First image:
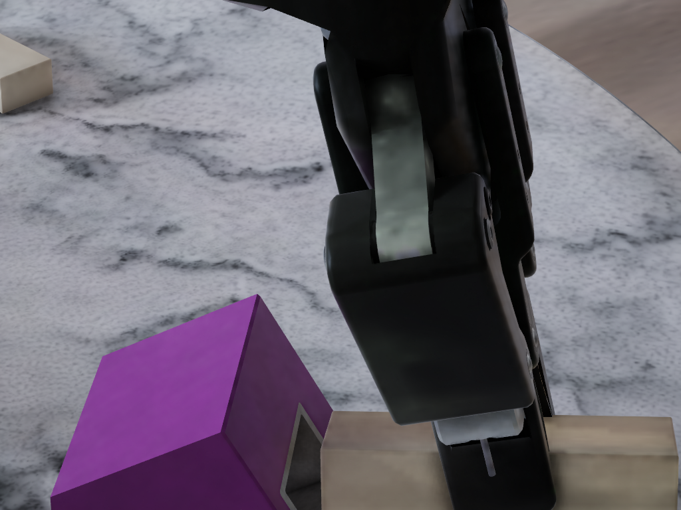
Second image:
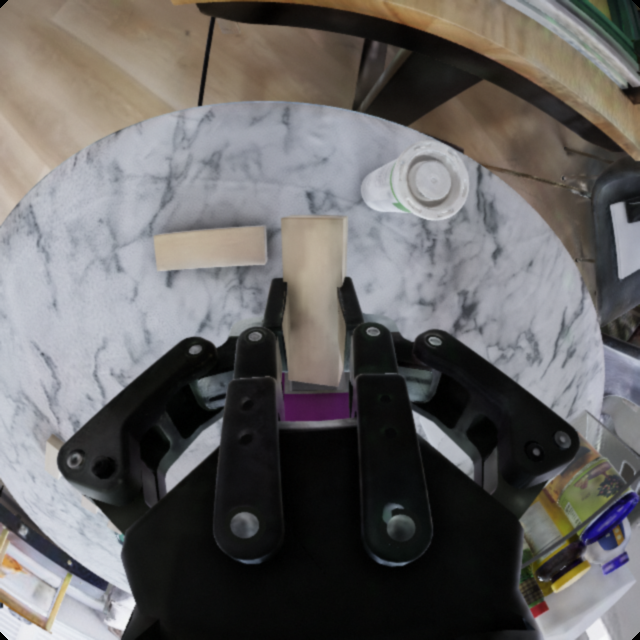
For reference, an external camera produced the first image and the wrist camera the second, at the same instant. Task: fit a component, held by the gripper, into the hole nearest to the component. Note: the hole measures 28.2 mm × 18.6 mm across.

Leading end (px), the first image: [326, 460]
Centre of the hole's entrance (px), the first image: [313, 482]
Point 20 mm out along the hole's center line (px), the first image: [394, 453]
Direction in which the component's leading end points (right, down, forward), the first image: [-0.99, -0.01, 0.10]
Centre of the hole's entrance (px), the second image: [317, 374]
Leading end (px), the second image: [316, 375]
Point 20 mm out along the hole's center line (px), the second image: [318, 352]
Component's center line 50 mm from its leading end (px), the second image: [315, 276]
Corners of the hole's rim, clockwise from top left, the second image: [289, 359], [343, 358], [346, 389], [289, 391]
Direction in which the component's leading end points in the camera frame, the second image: [0.00, 0.91, 0.41]
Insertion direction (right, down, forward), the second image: [-0.04, 0.64, 0.77]
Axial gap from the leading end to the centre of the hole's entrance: 5.2 mm
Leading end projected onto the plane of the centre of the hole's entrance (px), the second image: [315, 380]
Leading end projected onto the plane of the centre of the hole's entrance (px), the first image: [306, 468]
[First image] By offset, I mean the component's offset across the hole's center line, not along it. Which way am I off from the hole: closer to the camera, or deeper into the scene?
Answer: Closer to the camera.
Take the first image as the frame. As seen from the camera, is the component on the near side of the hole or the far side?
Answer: near
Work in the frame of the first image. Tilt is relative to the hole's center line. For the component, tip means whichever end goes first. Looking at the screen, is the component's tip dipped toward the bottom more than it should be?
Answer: No
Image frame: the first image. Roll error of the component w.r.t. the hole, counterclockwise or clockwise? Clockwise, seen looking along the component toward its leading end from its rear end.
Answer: Clockwise
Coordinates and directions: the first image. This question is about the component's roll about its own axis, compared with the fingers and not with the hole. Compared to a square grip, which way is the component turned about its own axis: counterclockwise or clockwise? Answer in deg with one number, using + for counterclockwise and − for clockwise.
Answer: -15
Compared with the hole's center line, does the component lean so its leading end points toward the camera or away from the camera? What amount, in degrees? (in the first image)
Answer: Toward, 15°
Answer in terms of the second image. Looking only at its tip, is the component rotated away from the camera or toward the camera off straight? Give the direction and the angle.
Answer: Toward the camera, 26°
